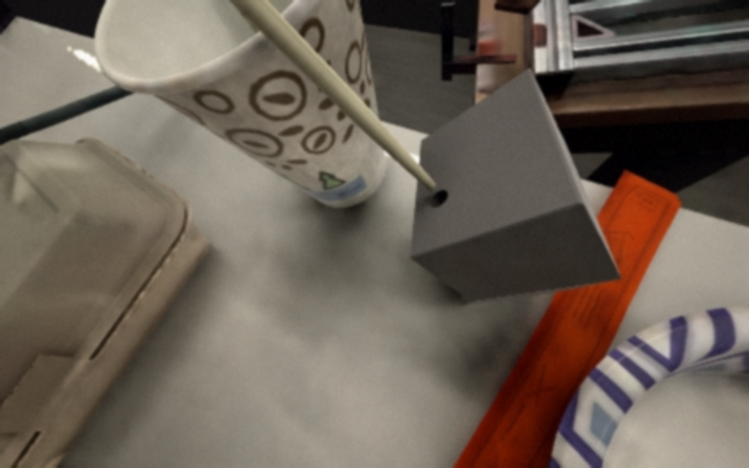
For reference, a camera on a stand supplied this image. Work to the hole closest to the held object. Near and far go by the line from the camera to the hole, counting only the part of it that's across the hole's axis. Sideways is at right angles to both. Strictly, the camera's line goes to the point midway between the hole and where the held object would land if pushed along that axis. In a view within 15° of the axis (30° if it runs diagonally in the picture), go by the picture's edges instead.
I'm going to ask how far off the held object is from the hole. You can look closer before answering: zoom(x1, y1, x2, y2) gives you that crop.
zoom(360, 110, 510, 260)
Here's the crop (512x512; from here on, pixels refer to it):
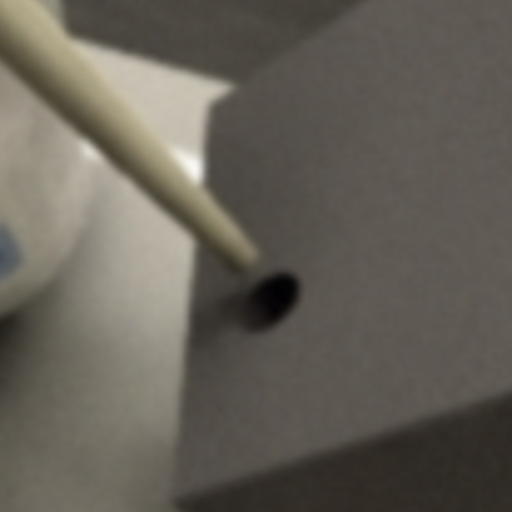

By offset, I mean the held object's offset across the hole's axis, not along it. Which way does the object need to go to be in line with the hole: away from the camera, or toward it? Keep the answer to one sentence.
It needs to go toward the camera.

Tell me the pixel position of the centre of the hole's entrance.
(268, 302)

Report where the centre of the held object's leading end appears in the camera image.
(246, 263)

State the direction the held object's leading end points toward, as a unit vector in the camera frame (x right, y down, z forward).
[0.70, 0.50, 0.52]

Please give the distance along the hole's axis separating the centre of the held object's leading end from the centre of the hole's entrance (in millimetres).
2

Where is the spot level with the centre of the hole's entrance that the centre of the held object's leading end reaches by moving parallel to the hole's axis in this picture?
(259, 276)
